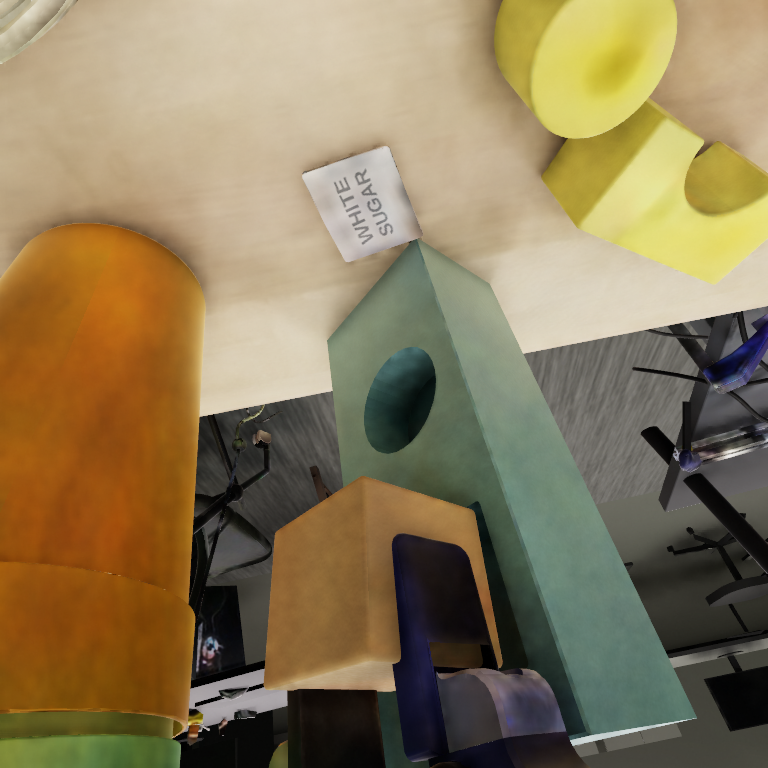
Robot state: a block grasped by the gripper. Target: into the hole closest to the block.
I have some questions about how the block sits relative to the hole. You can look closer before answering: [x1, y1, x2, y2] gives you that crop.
[220, 348, 640, 768]
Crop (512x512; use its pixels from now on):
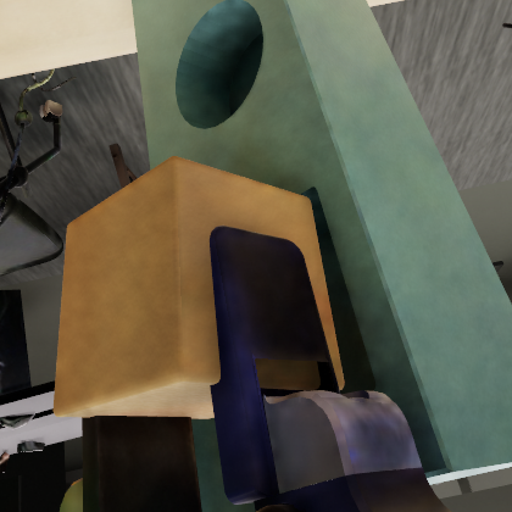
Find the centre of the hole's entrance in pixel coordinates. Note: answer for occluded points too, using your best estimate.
(271, 312)
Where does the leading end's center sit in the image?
(260, 308)
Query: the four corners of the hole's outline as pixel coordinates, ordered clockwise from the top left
(198, 259), (315, 184), (378, 389), (226, 443)
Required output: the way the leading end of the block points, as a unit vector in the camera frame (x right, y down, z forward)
[0.77, 0.35, 0.53]
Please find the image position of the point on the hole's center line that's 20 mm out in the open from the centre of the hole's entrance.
(197, 306)
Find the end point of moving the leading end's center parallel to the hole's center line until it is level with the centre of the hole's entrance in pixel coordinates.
(270, 309)
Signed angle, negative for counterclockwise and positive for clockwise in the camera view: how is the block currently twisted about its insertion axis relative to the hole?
5°
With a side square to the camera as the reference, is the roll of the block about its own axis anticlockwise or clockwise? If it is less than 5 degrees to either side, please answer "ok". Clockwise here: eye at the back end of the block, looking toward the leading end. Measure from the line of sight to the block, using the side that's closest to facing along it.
anticlockwise
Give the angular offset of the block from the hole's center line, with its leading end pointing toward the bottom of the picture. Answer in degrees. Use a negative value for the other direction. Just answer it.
3
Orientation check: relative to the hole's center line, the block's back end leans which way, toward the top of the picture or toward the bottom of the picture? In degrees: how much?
3 degrees up
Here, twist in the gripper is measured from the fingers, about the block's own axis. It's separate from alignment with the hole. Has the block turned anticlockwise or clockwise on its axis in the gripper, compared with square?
clockwise
